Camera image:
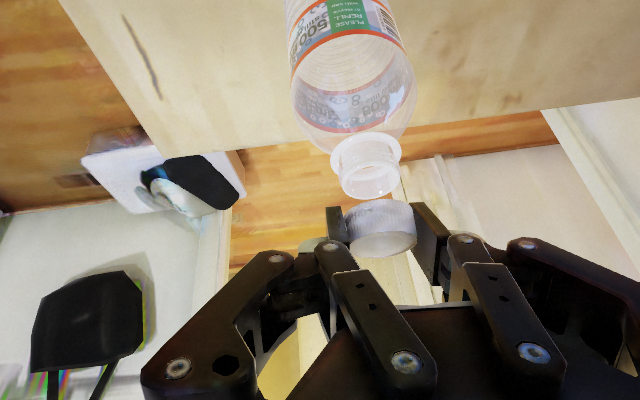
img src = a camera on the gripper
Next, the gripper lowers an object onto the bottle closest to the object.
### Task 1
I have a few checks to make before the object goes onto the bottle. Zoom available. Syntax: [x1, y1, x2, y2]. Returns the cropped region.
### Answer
[290, 130, 440, 280]
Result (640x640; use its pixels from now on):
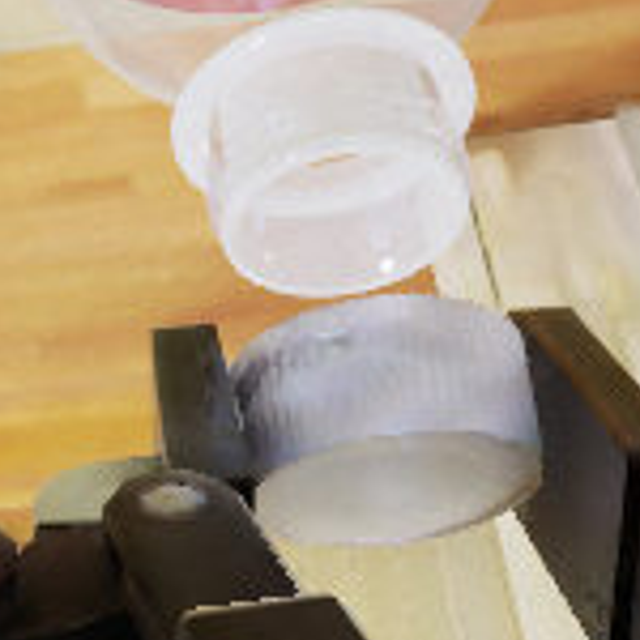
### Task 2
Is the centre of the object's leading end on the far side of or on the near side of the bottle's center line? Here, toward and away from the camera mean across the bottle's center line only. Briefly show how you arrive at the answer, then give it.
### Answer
Leading end at (372, 364), bottle at (345, 225)
Gap along the axis ≈ 9.3 mm
Pushed straight on, it lands at (357, 291)
Its miss has a component of 66.7 px to the far side
Scale that way ≈ 5.55 px/mm
Offset = 66.7 / 5.55 = 12.0 mm
=> far side
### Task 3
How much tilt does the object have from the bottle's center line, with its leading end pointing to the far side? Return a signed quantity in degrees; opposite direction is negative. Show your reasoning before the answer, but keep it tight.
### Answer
If it were straight, the object would be seen about 59° from end-on
It's seen about 64° from end-on
Its tail end leans 64 - 59 = 5° to the far side, so its leading end points to the near side
=> -5
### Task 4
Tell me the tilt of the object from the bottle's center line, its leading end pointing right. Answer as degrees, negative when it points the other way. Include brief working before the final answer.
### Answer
Leading end at (372, 364)
10 mm back along its center line: (387, 453)
If it were straight, that would be at (389, 448)
The difference has a component of 3.5 px left
At about 10.11 px/mm, that's 3.5 / 10.11 = 0.3 mm
Its tail end leans asin(0.3 / 10) = 2° that way, so its leading end points right
=> 2
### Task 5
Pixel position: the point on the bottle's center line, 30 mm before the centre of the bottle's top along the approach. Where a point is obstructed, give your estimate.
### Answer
(399, 489)
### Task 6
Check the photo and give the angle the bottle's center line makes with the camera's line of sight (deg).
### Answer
54 degrees
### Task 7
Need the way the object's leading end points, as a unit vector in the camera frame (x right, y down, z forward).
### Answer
[-0.07, -0.86, 0.50]
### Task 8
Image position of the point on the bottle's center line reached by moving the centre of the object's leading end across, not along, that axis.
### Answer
(361, 301)
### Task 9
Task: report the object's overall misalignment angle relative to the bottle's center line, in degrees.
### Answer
5 degrees
